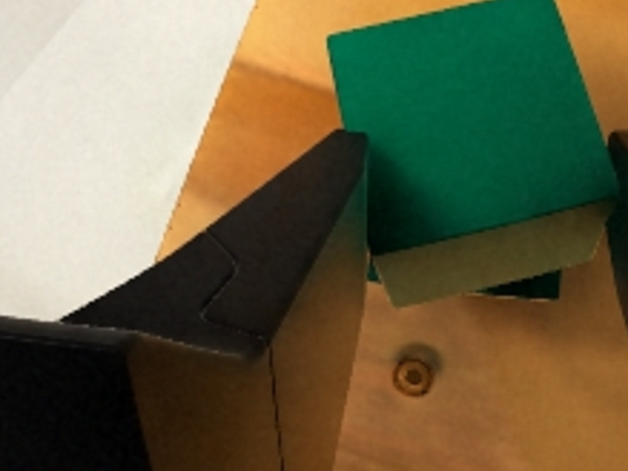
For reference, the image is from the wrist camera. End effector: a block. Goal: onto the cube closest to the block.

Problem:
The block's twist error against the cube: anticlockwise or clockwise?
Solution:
The twist error is anticlockwise.
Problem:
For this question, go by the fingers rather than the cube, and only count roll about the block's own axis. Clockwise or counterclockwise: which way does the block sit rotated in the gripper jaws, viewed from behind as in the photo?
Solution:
Counterclockwise
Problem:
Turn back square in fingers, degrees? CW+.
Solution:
+13°
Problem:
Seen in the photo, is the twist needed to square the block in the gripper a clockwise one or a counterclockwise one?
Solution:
It's a clockwise twist.
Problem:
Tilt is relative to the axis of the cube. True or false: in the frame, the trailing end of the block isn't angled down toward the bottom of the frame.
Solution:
True
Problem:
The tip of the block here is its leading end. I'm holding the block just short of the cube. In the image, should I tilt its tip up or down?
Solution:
Up
